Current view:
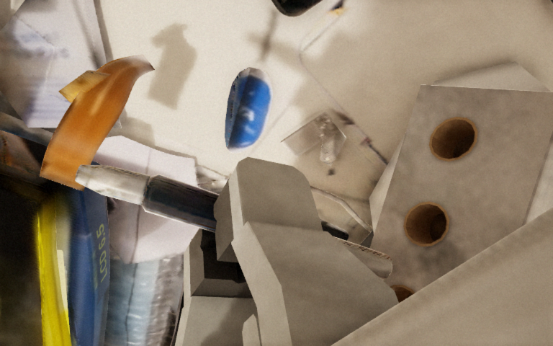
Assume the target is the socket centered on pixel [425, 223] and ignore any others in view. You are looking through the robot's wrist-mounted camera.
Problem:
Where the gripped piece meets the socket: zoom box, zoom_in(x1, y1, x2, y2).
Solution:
zoom_in(323, 116, 553, 346)
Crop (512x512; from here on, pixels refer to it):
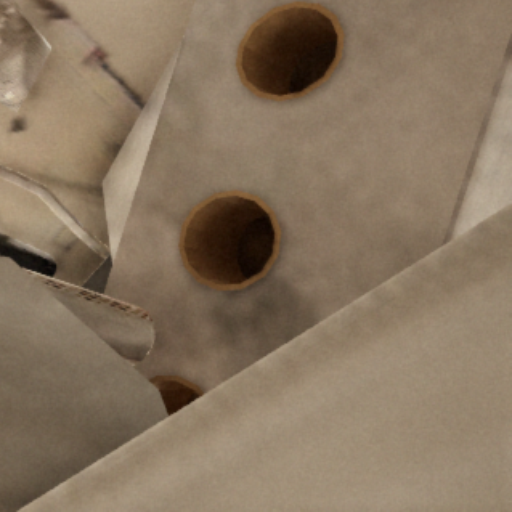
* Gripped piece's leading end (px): [140, 339]
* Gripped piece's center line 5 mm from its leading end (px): [108, 329]
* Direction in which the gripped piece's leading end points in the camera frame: [0.90, 0.33, 0.30]
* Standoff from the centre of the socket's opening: 14.3 mm

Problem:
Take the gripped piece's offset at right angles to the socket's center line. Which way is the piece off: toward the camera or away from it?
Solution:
Away from the camera, 3.8 mm.

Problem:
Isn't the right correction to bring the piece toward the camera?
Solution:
Yes

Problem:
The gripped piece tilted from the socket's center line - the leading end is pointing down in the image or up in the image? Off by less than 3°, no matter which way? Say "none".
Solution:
Down

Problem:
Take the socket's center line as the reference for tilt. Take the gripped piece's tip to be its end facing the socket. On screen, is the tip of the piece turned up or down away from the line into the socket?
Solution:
down

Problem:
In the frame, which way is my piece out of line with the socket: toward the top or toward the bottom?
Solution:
bottom

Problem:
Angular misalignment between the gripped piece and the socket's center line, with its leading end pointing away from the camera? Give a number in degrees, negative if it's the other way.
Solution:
-24

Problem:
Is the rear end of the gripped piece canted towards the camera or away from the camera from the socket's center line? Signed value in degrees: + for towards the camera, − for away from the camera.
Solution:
-24
